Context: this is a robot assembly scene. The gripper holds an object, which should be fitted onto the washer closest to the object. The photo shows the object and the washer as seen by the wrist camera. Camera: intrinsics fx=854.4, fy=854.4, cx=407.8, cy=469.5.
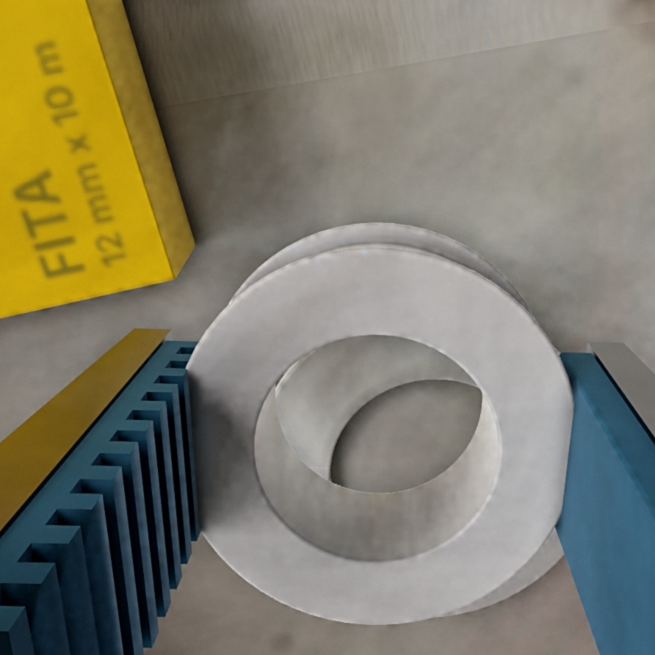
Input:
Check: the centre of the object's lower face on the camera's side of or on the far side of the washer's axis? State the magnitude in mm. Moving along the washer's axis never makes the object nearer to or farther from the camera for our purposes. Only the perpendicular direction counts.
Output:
24.0 mm to the camera's side

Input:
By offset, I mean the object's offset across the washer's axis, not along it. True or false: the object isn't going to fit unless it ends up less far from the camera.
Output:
False

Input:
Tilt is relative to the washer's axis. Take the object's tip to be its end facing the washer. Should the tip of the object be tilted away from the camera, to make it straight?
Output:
No

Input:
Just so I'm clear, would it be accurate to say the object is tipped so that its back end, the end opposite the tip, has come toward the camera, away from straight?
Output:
Yes

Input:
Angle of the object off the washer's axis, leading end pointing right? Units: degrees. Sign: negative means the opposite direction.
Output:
5.3

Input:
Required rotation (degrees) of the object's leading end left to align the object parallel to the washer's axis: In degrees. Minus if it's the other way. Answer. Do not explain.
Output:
5.3
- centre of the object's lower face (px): [379, 399]
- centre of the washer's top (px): [433, 476]
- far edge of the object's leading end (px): [424, 543]
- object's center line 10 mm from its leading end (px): [377, 433]
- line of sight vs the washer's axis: 25.9 degrees
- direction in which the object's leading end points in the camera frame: [-0.02, -0.40, 0.92]
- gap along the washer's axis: 27.5 mm
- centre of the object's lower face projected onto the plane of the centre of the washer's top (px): [361, 331]
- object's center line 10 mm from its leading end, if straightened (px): [387, 433]
